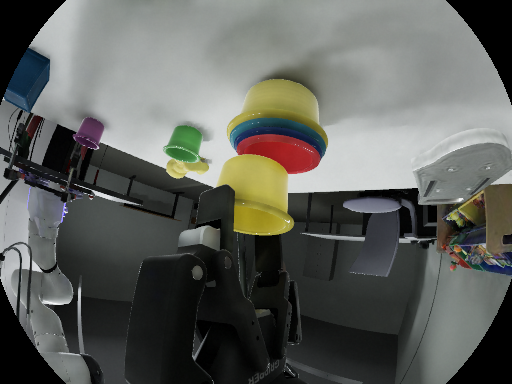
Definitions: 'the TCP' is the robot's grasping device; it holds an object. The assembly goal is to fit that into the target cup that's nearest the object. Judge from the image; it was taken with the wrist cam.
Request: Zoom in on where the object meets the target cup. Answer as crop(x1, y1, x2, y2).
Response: crop(150, 80, 320, 250)
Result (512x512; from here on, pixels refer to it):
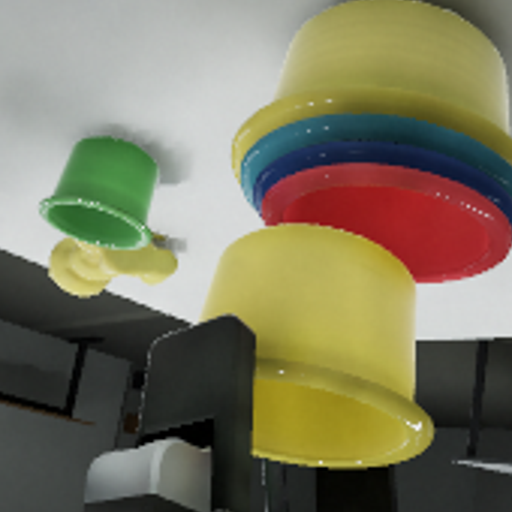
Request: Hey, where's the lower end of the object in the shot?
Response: (317, 282)
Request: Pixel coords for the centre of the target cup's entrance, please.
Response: (385, 240)
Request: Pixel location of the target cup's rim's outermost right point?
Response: (487, 258)
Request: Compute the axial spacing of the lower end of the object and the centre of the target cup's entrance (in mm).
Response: 15.2 mm
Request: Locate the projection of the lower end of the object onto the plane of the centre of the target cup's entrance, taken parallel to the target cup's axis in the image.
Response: (326, 230)
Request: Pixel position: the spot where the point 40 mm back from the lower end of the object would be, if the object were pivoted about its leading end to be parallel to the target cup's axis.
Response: (291, 433)
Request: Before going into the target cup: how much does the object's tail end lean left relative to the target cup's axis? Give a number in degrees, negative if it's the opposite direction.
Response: 0
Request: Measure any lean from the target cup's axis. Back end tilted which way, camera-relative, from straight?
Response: Toward the camera.
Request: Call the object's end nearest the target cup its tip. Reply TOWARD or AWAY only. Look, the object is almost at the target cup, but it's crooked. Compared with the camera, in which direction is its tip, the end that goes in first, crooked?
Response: AWAY
